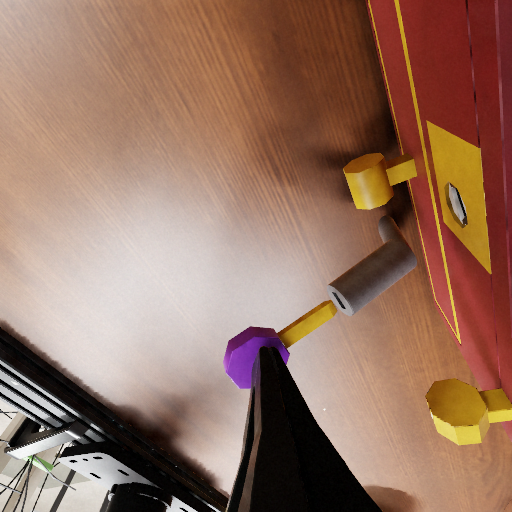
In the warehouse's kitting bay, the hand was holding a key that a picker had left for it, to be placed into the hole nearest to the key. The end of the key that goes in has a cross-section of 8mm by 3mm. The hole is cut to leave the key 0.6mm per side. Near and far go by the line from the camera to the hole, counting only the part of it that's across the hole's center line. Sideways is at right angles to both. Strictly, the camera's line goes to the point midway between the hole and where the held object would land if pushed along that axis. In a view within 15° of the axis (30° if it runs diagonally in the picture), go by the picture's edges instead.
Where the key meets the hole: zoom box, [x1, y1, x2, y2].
[260, 260, 360, 360]
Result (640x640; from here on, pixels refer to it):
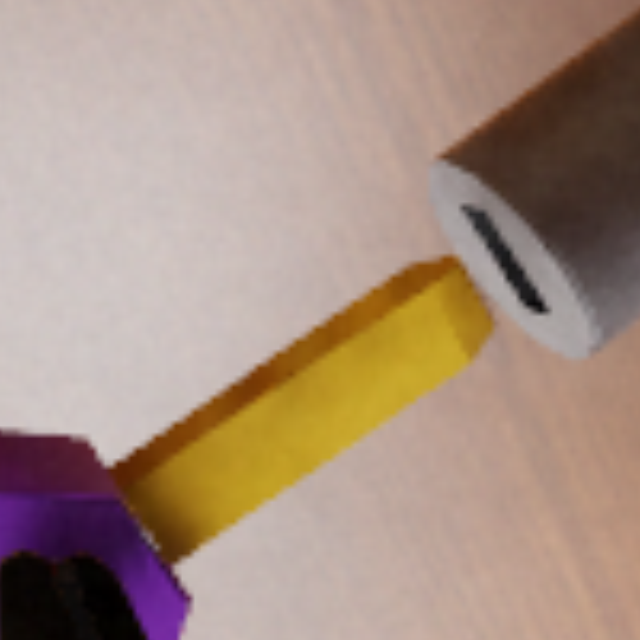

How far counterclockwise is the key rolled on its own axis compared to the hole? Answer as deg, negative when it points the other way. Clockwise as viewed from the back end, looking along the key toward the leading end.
-21

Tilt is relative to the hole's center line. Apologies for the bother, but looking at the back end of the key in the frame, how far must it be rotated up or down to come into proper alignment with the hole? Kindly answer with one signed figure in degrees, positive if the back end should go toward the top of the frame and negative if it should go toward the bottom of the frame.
-3°

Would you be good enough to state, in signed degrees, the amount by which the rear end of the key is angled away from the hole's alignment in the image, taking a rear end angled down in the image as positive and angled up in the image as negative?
-3°

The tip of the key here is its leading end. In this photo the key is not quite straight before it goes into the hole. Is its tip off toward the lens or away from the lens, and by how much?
Toward the lens, 7°

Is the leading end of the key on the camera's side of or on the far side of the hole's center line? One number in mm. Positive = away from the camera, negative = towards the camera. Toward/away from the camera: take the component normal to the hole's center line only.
-5.9

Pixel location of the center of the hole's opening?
[505, 260]

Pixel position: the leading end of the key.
[476, 290]

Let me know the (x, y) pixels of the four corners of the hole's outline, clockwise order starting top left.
[459, 205], [484, 209], [553, 317], [526, 309]

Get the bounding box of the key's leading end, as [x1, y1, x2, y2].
[449, 248, 502, 331]

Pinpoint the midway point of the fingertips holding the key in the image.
[30, 622]

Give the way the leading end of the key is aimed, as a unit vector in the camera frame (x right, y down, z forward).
[0.84, -0.55, 0.05]

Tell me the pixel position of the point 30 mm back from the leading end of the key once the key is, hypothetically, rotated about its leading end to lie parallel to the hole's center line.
[120, 557]

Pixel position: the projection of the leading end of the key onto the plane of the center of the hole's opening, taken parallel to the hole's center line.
[530, 249]

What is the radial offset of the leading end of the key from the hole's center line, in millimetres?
5.9 mm
